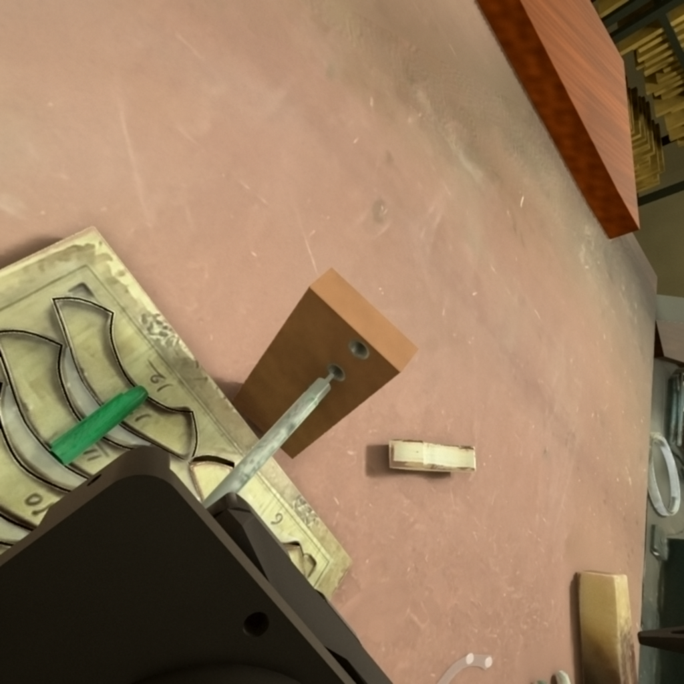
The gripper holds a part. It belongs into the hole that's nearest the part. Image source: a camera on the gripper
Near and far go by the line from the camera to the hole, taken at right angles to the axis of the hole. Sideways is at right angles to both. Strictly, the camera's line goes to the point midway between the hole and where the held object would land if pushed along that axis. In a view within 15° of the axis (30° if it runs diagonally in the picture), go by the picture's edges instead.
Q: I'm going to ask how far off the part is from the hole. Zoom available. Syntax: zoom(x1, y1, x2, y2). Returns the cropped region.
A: zoom(260, 340, 360, 440)
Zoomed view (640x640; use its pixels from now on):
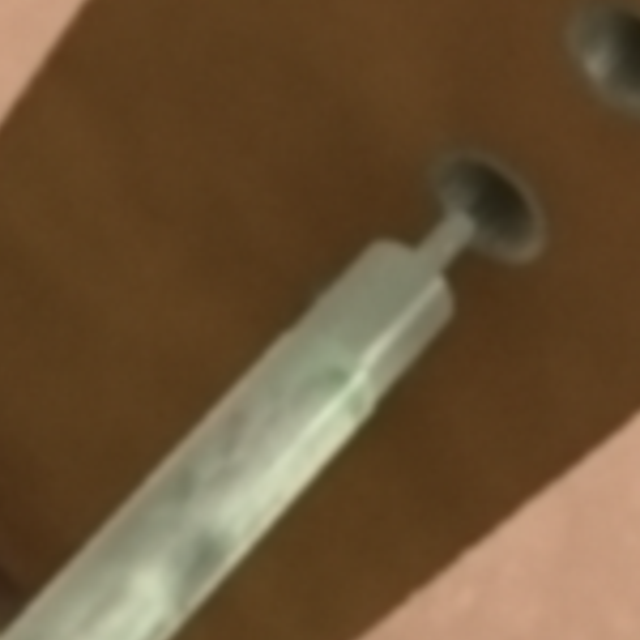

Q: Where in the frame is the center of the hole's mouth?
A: x=485, y=205

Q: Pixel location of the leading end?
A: x=467, y=218

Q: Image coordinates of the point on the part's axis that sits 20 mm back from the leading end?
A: x=297, y=405

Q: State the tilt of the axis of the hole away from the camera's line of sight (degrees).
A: 54

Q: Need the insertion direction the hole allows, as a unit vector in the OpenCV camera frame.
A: [0.53, -0.56, 0.64]

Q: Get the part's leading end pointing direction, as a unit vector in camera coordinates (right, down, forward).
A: [0.55, -0.57, 0.61]

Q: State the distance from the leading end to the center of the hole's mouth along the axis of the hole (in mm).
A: 2

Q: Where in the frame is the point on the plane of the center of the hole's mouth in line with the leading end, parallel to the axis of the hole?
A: x=478, y=205

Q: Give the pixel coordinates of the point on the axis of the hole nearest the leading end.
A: x=473, y=218

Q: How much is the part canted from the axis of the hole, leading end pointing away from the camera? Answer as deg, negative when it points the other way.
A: -2

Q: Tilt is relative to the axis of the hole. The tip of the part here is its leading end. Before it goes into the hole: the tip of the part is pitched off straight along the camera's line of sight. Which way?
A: Toward the lens

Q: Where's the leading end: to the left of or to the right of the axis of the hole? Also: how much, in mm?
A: 0 mm

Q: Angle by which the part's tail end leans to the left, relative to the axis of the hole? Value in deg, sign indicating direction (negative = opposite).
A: 0

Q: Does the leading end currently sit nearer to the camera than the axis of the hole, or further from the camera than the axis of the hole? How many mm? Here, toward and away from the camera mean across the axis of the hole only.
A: 0 mm
